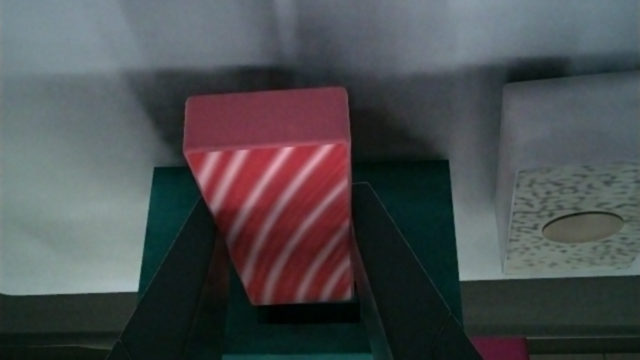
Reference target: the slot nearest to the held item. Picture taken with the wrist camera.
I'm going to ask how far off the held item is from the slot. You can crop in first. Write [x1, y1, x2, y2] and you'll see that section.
[130, 10, 480, 360]
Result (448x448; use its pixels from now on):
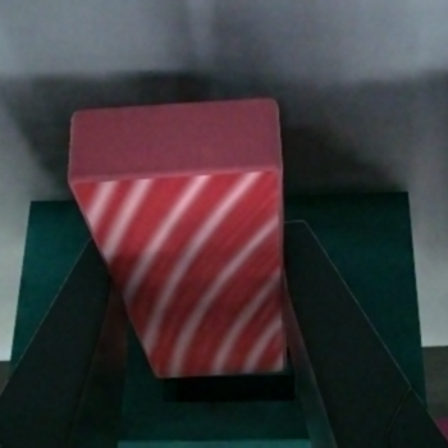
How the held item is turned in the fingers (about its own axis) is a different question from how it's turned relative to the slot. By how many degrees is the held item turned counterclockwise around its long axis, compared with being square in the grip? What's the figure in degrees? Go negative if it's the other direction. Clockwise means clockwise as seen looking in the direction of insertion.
-1
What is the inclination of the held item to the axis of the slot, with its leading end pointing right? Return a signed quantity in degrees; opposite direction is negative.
-1
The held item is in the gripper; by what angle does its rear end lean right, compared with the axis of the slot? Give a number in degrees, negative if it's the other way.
1
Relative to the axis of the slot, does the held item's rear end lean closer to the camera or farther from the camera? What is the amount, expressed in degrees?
farther, 1°
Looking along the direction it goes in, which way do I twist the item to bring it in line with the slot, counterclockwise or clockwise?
Twist it 3° clockwise.
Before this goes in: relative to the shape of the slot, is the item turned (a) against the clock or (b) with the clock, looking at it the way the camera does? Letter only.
a
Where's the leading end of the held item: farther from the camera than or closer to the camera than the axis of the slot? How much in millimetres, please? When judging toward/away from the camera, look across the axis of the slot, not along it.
farther, 3.2 mm
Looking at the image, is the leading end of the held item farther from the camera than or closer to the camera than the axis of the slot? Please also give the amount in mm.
farther, 3.2 mm
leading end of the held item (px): (220, 350)
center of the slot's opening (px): (228, 374)
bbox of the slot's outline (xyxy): [162, 346, 295, 402]
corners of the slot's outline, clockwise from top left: (164, 348), (294, 346), (295, 400), (162, 402)
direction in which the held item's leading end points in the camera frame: [0.05, 0.47, 0.88]
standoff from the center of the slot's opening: 5.8 mm
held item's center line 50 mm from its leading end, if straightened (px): (188, 239)
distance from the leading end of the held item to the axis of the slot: 3.2 mm
